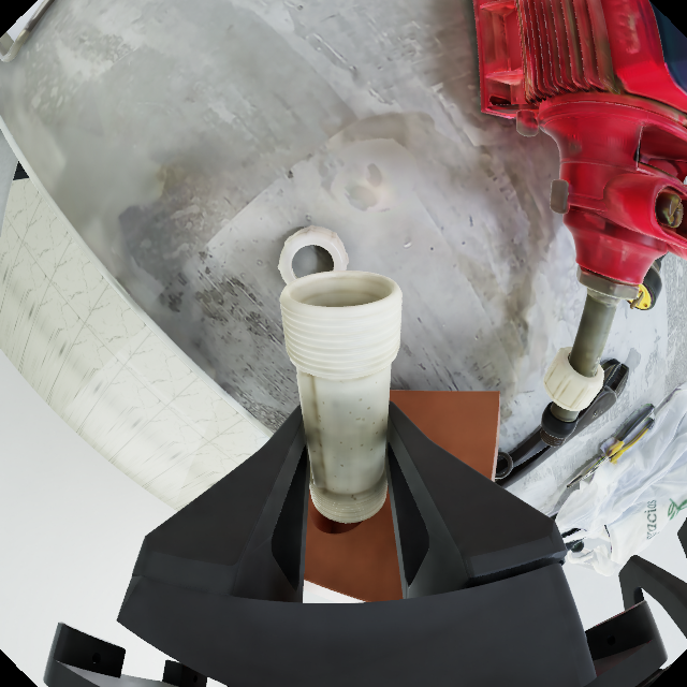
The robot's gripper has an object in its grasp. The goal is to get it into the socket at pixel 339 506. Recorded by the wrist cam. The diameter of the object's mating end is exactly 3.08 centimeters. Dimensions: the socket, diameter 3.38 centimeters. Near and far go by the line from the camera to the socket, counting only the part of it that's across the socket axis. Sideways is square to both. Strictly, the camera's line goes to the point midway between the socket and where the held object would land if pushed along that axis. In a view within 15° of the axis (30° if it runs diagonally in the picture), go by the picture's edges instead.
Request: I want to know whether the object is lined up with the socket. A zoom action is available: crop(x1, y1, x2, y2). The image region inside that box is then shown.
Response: crop(130, 240, 540, 650)
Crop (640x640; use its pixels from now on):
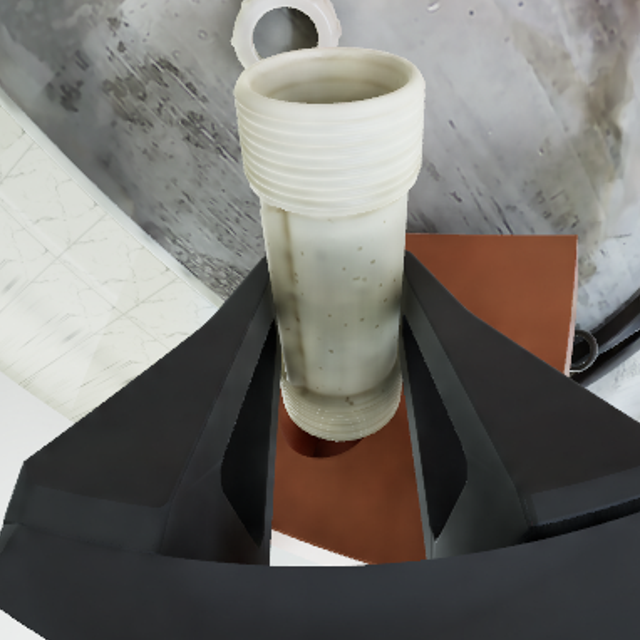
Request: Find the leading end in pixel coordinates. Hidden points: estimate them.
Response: (341, 394)
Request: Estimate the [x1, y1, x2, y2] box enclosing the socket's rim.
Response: [280, 375, 375, 457]
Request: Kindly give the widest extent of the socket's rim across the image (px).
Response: 99
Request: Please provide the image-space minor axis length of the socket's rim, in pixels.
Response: 77
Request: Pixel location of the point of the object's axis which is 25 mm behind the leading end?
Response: (339, 334)
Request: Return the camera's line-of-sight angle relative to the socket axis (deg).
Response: 36
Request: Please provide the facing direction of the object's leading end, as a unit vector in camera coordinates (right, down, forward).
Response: [0.03, 0.87, 0.49]
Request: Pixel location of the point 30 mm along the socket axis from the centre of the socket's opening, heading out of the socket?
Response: (295, 364)
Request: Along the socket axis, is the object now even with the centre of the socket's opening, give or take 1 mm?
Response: No
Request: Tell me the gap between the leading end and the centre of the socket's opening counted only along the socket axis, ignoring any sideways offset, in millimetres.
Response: 33.4
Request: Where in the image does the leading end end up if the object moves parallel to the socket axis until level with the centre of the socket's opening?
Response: (372, 448)
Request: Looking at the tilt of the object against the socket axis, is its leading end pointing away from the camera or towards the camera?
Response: Away
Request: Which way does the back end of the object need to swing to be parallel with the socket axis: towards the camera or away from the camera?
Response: Away
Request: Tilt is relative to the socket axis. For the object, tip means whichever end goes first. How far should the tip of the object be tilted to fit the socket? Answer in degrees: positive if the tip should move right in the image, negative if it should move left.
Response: +14°
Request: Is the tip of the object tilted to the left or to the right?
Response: The tip is tilted to the left.
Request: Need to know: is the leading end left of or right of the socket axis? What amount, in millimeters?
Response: 7.1 mm right
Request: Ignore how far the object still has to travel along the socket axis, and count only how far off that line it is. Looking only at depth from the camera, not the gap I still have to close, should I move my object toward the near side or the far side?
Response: Toward the far side.
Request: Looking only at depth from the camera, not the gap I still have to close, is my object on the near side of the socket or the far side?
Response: It's on the near side.
